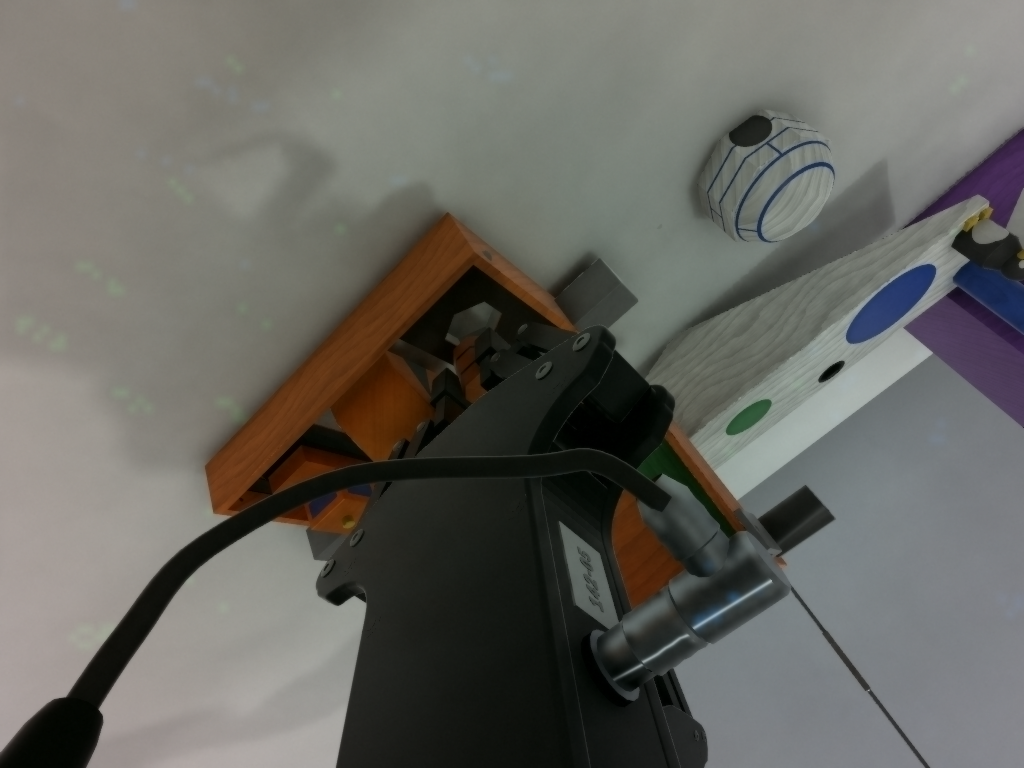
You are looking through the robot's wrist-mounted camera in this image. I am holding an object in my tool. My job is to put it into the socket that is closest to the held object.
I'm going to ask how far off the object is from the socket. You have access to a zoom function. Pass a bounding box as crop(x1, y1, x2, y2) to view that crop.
crop(410, 260, 570, 420)
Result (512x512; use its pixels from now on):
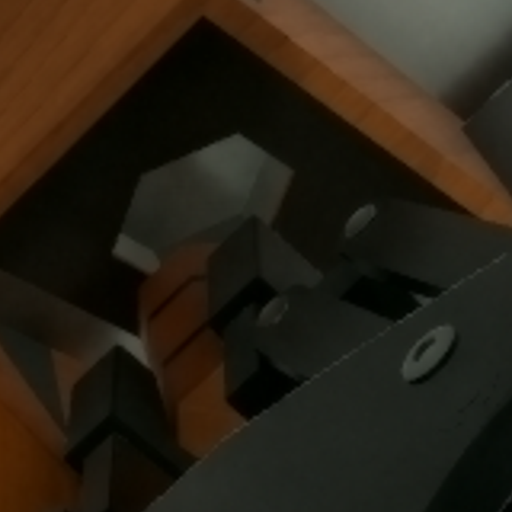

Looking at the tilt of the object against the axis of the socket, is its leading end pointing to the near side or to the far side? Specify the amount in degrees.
16.6 degrees to the far side

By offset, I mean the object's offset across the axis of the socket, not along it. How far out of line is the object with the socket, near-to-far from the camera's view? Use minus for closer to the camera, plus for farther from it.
+9.4 mm

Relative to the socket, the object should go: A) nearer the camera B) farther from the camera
A

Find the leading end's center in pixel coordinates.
x=209, y=301

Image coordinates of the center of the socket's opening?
x=205, y=214

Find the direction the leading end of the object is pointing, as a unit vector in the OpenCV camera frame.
[-0.24, -0.59, 0.77]

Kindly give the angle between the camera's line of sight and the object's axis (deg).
35.6

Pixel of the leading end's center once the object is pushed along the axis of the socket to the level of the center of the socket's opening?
x=200, y=285
